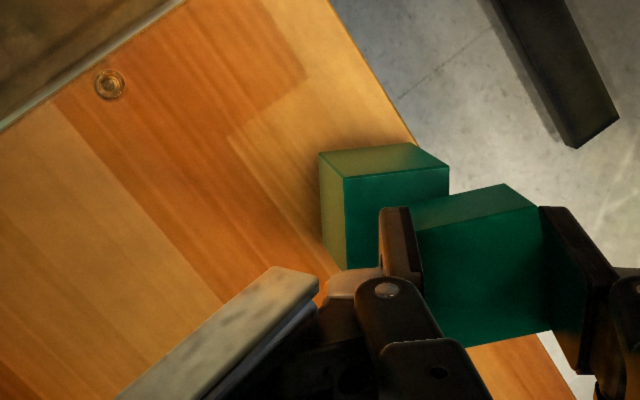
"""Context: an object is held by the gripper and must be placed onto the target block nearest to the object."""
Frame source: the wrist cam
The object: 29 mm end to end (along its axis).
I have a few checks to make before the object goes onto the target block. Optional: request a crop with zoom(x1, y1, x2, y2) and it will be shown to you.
zoom(310, 20, 640, 350)
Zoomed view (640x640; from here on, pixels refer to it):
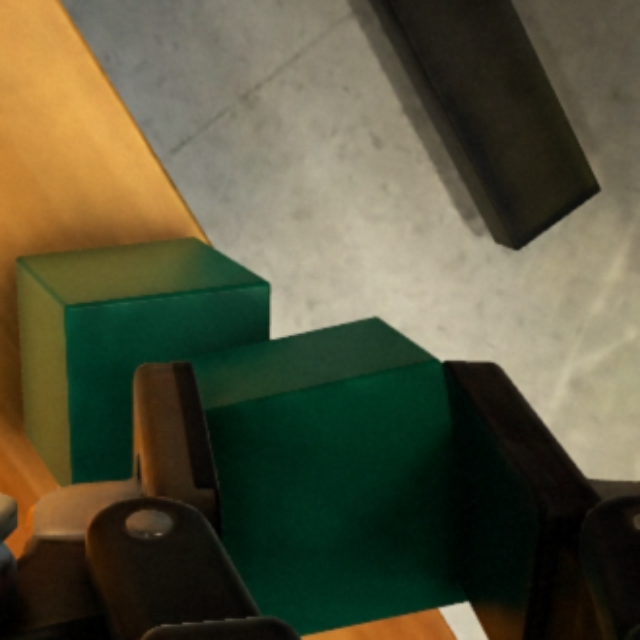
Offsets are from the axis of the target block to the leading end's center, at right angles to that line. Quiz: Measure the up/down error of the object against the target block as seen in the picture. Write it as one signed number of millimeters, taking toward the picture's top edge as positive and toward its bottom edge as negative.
-4.9 mm
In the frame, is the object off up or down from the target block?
down
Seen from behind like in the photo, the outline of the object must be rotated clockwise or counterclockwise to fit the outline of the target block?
clockwise
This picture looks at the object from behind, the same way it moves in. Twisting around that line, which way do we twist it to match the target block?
Clockwise.
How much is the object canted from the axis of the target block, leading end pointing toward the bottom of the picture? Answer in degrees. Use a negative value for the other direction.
7
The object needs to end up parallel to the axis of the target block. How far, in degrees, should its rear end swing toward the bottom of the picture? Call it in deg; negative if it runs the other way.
7
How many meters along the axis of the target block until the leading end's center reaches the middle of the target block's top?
0.0076 m
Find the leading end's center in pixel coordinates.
[291, 442]
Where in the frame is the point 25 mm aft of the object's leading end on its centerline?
[330, 498]
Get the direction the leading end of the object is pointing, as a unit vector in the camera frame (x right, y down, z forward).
[0.02, -0.19, 0.98]
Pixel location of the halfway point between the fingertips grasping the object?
[308, 420]
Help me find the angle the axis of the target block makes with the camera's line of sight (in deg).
28°
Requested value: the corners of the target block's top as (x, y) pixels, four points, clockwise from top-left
[63, 305], [273, 280], [271, 482], [72, 512]
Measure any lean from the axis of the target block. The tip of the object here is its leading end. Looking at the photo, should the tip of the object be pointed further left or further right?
It should be pointed further left.
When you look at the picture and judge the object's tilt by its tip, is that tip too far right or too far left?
The tip is too far right.
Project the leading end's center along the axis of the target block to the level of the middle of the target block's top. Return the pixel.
[268, 422]
